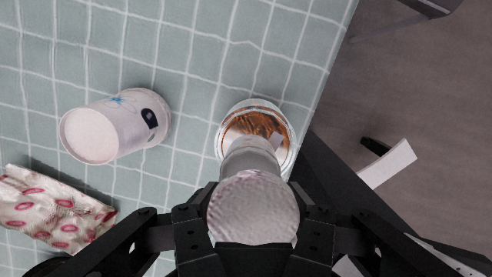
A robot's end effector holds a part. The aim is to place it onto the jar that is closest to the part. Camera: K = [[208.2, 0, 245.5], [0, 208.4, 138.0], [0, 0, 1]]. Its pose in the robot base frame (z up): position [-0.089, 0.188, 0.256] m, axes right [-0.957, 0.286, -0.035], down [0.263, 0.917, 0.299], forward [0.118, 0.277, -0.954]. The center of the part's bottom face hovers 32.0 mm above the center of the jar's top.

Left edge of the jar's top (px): [218, 179]
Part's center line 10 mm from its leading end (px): [252, 219]
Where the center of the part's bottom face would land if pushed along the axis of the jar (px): [252, 183]
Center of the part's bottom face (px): [252, 208]
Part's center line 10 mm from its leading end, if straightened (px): [252, 219]
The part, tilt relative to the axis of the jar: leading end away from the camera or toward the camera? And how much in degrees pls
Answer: Away, 1°
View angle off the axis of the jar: 29°
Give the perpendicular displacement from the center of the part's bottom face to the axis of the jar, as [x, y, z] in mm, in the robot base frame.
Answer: [1.4, -3.3, 0.0]
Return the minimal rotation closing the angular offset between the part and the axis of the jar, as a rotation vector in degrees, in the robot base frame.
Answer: [0, 1, 0]
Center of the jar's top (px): [249, 179]
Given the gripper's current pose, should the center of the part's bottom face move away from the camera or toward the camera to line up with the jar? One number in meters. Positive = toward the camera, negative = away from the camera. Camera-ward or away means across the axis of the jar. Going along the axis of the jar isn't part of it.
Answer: 0.0027
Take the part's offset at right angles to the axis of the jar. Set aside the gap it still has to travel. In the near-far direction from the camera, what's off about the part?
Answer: It's too far from the camera.
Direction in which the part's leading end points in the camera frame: [0.03, -0.29, 0.96]
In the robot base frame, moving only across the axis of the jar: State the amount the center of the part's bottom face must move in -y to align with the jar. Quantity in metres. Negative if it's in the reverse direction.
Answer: 0.0033
